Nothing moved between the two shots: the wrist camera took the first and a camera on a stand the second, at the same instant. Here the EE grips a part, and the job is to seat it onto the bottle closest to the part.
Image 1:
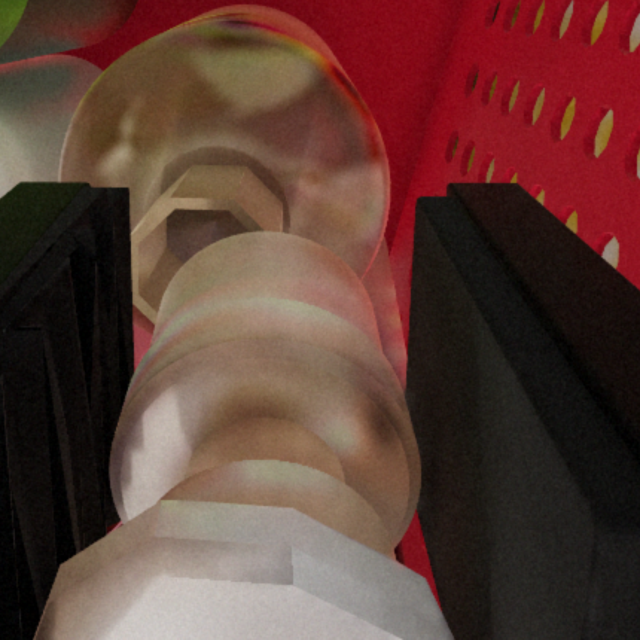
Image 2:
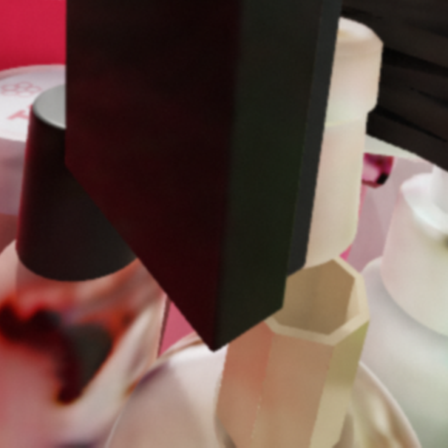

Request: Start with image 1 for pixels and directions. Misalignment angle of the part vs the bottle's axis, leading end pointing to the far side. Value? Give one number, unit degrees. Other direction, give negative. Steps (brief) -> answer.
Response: If it were straight, the part would be seen about 23° from end-on
It's seen about 27° from end-on
Its rear end leans 27 - 23 = 4° to the far side, so its leading end points to the near side
Answer: -4
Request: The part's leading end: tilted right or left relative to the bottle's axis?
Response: Left
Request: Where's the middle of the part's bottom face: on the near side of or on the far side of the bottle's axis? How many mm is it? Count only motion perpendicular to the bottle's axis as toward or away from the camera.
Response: 0.0 mm
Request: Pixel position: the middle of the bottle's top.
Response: (202, 273)
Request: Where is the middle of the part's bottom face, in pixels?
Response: (266, 334)
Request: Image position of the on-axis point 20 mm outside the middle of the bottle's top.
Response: (177, 335)
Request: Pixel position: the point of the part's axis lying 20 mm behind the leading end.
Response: (258, 441)
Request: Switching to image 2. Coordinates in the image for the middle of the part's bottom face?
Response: (267, 205)
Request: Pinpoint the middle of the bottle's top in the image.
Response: (303, 282)
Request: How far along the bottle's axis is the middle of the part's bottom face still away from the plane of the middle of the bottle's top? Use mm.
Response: 14.3 mm
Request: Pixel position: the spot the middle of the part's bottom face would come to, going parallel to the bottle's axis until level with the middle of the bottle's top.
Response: (249, 297)
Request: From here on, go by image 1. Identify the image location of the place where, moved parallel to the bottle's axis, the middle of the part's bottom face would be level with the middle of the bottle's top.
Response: (271, 290)
